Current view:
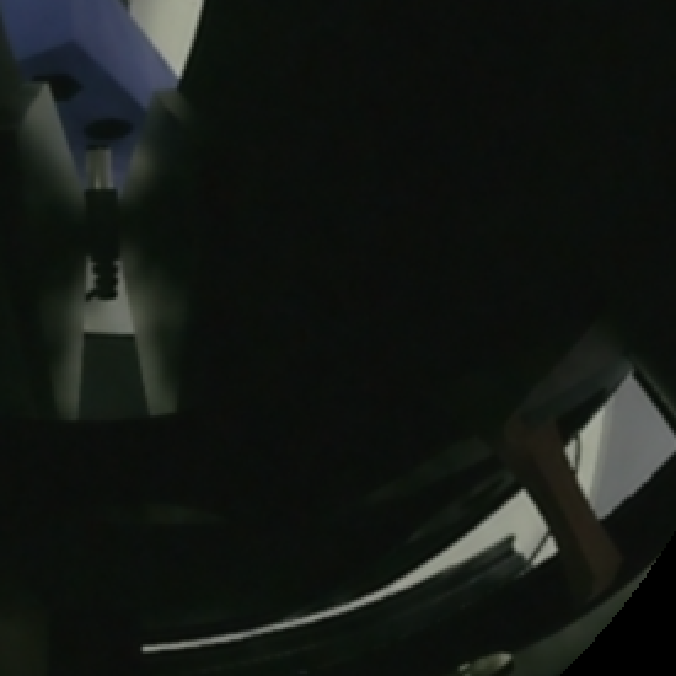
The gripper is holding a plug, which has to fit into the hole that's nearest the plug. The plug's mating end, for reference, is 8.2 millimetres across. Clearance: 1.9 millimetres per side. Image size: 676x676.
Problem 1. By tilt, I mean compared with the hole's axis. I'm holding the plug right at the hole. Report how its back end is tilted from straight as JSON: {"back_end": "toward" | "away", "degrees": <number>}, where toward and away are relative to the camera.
{"back_end": "away", "degrees": 18}
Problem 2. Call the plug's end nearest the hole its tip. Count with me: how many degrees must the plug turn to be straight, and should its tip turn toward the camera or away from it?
18 degrees, away from the camera.
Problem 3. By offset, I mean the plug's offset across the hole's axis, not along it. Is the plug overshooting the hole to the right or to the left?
left
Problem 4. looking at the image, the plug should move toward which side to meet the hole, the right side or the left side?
the right side
